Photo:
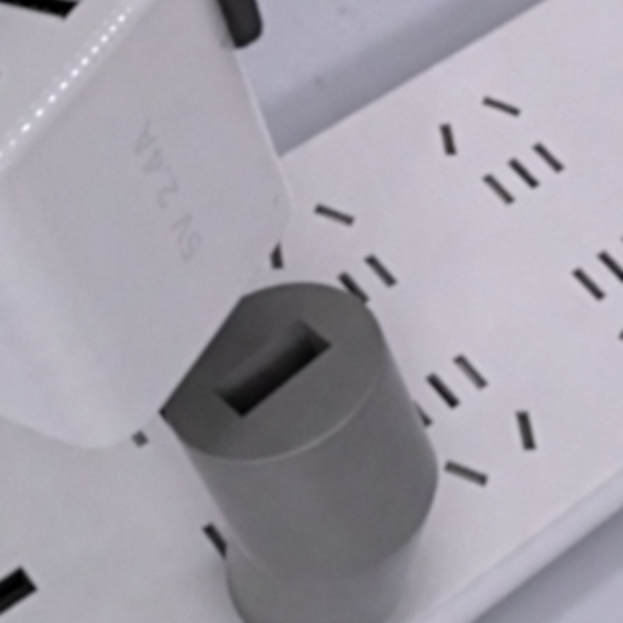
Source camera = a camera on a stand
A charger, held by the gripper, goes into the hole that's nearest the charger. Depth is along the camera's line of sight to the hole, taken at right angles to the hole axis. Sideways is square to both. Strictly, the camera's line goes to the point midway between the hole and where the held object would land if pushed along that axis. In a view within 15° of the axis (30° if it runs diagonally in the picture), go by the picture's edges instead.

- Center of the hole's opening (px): (271, 367)
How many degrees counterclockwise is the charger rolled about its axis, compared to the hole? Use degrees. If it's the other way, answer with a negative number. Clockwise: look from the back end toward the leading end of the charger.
21.4
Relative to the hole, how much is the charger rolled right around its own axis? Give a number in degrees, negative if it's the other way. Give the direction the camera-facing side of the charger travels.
21.4
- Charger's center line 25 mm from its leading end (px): (121, 255)
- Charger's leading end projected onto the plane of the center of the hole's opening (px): (188, 390)
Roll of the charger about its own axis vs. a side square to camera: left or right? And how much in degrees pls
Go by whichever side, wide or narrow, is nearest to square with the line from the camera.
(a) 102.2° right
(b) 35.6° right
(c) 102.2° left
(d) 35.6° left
b
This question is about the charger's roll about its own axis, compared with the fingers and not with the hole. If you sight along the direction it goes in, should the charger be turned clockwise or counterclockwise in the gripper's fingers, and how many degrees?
Clockwise, 22.1 degrees
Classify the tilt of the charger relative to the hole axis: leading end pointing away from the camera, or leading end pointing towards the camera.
Away
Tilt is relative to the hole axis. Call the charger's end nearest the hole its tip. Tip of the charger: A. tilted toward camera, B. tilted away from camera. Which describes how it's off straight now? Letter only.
B
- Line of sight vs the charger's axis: 42.4°
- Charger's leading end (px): (177, 369)
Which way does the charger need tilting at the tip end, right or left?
Right
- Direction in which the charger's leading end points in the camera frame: [0.25, 0.69, 0.68]
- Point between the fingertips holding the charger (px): (78, 156)
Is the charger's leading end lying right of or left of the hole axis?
Left
